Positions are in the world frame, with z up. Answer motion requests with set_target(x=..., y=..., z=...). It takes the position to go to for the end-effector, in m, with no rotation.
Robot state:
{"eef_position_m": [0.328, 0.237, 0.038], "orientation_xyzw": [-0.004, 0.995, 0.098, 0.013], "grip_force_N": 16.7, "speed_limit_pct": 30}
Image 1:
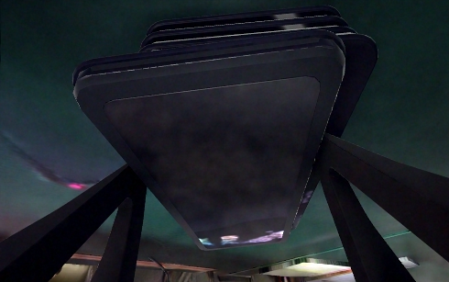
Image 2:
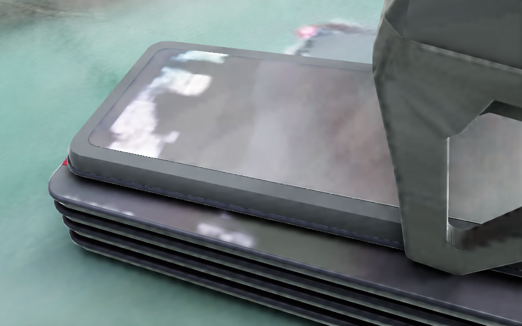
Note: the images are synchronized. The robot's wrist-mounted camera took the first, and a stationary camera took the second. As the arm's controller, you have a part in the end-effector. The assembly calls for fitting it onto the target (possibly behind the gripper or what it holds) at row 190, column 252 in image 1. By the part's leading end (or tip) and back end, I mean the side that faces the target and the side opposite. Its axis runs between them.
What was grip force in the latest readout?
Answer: 16.7 N
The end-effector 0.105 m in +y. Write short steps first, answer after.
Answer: Now at [0.328, 0.237, 0.038]
Move by [0.000, 0.105, 0.000]
x: 0.328 + 0.000 = 0.328
y: 0.237 + 0.105 = 0.342
z: 0.038 + 0.000 = 0.038
Final answer: set_target(x=0.328, y=0.342, z=0.038)
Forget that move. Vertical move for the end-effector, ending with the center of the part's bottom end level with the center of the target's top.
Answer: set_target(x=0.328, y=0.237, z=0.035)
